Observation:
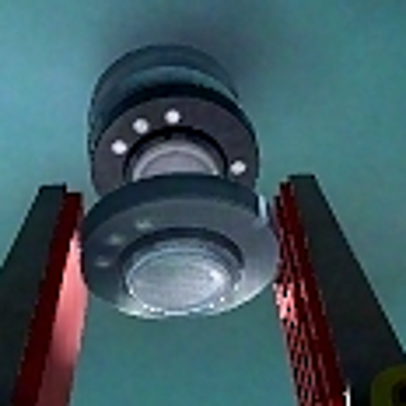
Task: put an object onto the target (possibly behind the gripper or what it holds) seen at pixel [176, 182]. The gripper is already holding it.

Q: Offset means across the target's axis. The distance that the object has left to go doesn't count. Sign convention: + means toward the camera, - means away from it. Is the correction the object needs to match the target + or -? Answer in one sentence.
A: The correction is -.
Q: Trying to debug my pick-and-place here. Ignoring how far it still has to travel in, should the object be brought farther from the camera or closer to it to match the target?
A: Farther
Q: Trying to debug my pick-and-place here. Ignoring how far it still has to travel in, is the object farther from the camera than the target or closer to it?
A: Closer
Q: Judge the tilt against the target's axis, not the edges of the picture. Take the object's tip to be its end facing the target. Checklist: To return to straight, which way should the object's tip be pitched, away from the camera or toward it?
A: The tip should be pitched 14° away from the camera.
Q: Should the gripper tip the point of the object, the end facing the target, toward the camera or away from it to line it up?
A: Away from it
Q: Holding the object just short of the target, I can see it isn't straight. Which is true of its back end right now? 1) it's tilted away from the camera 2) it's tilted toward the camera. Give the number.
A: 1
